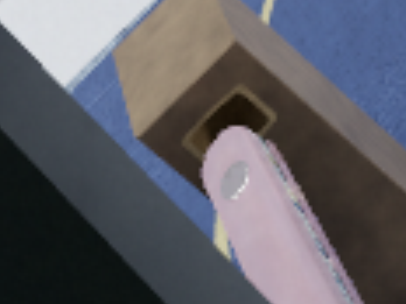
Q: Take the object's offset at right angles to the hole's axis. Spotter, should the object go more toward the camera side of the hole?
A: No
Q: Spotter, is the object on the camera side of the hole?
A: Yes
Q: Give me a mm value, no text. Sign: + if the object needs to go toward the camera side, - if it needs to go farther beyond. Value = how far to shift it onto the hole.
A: -1
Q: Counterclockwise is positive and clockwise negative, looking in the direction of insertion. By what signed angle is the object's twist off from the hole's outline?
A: +8°
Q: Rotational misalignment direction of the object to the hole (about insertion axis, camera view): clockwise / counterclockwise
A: counterclockwise
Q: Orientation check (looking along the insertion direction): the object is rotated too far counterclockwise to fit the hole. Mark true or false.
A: True
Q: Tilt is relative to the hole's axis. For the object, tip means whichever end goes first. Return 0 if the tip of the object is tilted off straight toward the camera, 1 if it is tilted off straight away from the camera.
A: 0
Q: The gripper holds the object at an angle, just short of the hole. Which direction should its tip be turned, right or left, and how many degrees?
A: Right, 4 degrees
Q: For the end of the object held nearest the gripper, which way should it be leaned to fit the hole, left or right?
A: left
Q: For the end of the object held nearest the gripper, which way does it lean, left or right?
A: right
